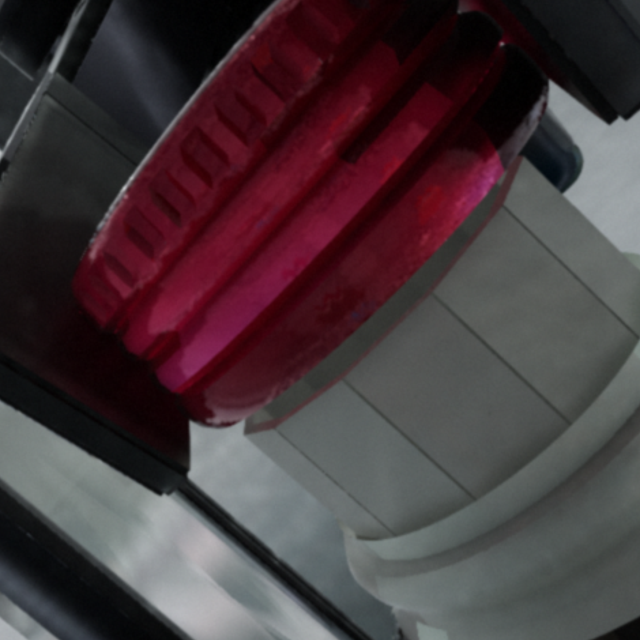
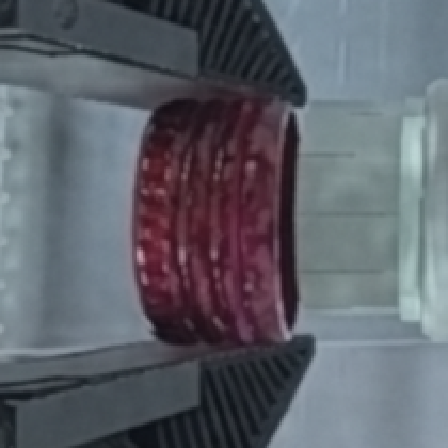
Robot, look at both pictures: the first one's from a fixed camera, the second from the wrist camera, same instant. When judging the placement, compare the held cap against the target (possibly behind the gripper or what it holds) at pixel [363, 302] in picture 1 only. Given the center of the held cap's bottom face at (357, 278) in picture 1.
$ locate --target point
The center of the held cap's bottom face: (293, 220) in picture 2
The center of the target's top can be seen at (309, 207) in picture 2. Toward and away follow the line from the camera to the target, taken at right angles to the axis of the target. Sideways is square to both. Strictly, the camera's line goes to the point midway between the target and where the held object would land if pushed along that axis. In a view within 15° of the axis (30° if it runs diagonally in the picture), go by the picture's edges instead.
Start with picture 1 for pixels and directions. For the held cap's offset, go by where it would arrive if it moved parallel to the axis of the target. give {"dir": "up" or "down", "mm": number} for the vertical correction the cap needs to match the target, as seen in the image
{"dir": "down", "mm": 1.1}
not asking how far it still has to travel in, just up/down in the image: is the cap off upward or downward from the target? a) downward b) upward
b
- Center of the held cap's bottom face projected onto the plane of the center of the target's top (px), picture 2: (311, 220)
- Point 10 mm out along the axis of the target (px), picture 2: (239, 207)
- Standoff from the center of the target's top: 2.6 mm
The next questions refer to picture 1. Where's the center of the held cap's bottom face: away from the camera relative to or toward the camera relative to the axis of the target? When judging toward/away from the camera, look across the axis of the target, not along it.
Toward
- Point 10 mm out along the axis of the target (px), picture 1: (286, 230)
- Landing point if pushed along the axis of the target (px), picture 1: (379, 298)
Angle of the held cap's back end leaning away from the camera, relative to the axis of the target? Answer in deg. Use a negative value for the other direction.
1
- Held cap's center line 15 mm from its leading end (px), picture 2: (189, 222)
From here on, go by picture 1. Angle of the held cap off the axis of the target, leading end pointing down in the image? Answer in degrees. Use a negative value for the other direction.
1
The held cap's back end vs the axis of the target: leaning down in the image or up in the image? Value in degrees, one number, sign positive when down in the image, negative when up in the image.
-1
